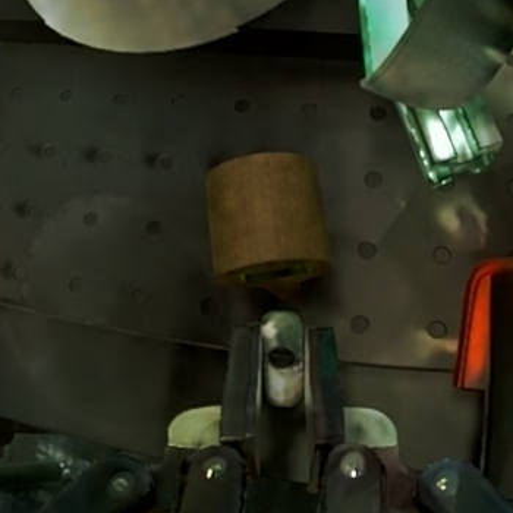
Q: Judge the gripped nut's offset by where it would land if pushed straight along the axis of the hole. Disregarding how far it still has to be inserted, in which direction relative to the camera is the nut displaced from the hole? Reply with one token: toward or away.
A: away
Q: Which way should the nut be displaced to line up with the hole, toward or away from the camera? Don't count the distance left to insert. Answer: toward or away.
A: toward
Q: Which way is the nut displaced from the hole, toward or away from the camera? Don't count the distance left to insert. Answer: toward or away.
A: away
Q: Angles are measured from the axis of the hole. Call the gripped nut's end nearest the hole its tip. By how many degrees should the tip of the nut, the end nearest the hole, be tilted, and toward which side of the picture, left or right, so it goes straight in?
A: 5.6° to the left
